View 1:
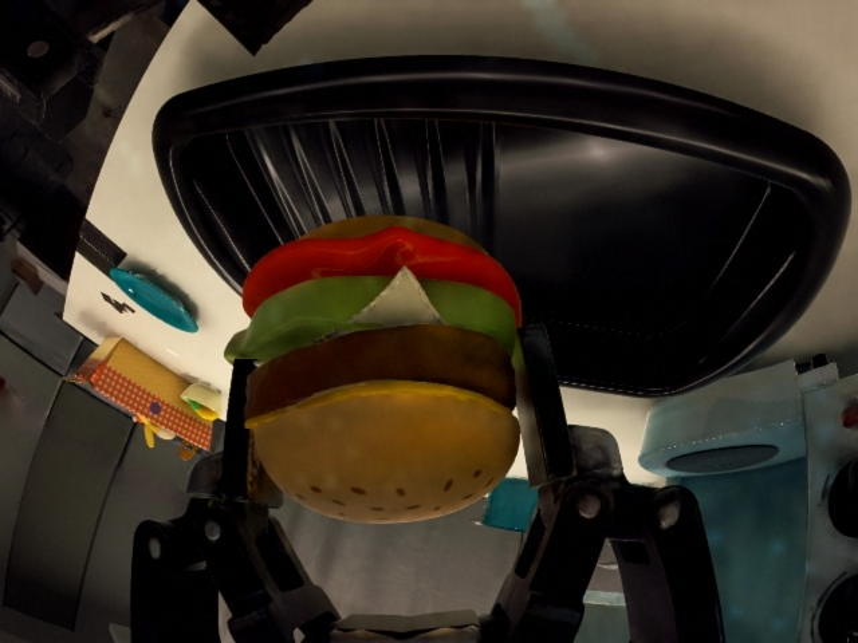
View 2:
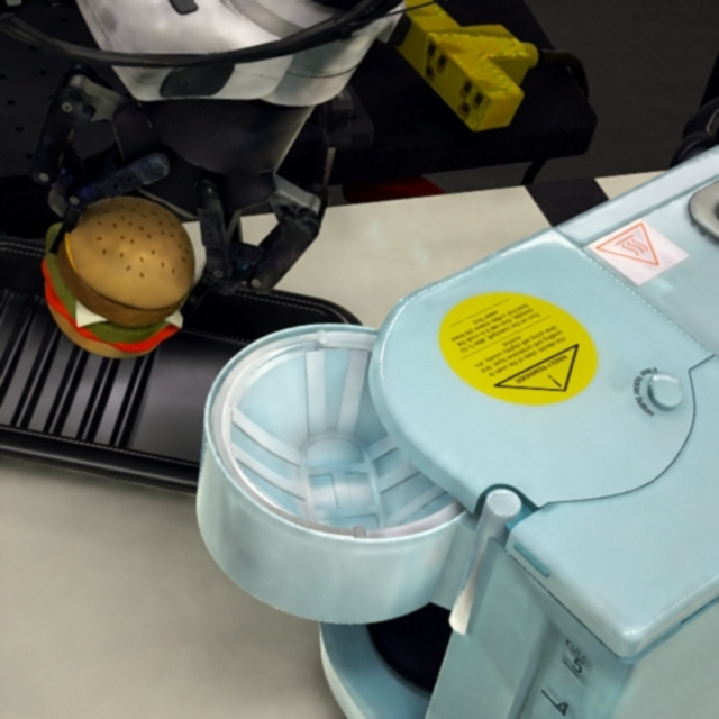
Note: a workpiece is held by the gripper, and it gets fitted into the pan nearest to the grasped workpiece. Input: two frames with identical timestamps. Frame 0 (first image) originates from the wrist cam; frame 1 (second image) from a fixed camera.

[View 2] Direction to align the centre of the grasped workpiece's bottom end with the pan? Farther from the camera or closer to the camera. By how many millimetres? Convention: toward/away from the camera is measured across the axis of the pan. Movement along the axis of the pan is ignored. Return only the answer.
closer, 18.8 mm
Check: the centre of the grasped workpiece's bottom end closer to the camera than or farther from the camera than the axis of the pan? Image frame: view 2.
farther
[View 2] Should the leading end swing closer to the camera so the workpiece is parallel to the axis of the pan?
yes
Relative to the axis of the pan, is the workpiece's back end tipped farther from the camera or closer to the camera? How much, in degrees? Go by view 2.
closer, 8 degrees
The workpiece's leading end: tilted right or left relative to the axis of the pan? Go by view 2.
left
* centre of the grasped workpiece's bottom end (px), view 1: (384, 294)
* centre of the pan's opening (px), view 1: (467, 285)
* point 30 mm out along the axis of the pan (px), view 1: (449, 362)
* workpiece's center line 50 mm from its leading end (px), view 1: (391, 464)
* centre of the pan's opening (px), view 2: (136, 358)
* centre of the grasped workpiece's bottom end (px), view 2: (105, 305)
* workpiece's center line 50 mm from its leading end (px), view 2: (136, 248)
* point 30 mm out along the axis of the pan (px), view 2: (139, 316)
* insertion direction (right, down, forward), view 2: [-0.14, 0.70, 0.70]
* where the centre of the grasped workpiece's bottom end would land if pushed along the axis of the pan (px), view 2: (103, 330)
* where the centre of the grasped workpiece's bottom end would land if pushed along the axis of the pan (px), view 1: (401, 249)
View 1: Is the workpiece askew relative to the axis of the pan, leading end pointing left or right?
left
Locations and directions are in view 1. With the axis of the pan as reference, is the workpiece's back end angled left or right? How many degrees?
right, 18 degrees
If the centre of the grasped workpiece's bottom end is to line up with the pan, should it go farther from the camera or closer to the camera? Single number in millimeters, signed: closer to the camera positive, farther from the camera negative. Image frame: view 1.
-8.6
